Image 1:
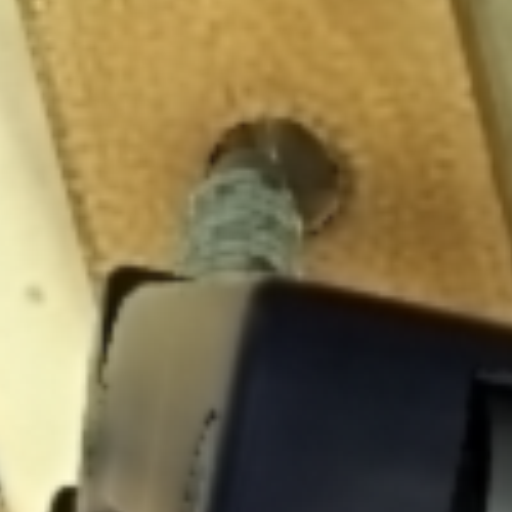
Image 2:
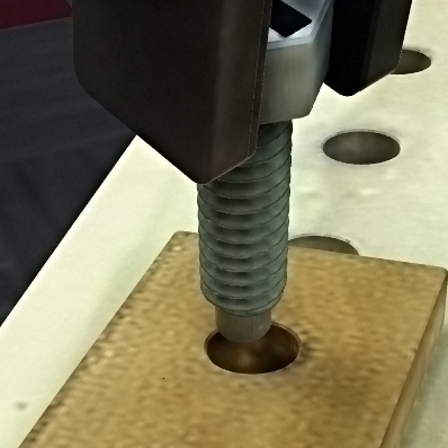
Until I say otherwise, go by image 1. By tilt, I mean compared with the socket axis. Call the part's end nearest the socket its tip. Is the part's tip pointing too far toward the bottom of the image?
No
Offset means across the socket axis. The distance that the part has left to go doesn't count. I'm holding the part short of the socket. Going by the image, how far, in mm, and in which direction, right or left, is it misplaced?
1.9 mm, left
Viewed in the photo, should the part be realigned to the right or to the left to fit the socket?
Right
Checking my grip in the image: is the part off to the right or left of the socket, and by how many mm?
Left, 1.9 mm
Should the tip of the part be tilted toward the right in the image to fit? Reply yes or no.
yes
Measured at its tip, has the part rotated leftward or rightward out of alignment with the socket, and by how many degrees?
Leftward, 9°
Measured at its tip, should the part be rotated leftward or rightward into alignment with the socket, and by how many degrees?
Rightward, 9°
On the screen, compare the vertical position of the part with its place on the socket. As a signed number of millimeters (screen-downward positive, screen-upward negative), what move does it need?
+0.8 mm
